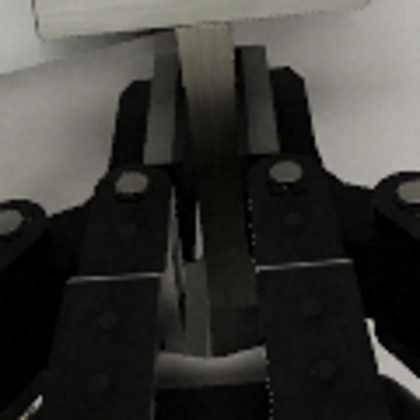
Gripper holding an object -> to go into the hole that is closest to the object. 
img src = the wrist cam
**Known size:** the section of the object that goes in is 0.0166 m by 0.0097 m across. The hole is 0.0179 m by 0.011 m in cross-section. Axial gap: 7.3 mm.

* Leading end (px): (234,283)
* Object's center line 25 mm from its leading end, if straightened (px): (230,176)
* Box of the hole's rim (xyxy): [207, 296, 264, 358]
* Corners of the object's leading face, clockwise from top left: (210,261), (255,257), (259,306), (210,310)
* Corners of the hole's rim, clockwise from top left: (208,297), (259,296), (264,356), (207,358)
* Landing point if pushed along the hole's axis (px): (235,312)
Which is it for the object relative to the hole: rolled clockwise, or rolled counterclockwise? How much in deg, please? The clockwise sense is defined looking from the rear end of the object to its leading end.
0°
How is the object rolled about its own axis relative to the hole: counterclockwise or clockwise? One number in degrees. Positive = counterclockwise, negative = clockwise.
0
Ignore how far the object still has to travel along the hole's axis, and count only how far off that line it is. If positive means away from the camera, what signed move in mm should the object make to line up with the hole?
-4 mm
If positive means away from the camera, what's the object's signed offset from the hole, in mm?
+4 mm
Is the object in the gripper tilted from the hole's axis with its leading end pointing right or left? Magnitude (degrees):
4° right
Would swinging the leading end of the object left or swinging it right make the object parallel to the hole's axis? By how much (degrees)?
4° left
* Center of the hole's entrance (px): (235,325)
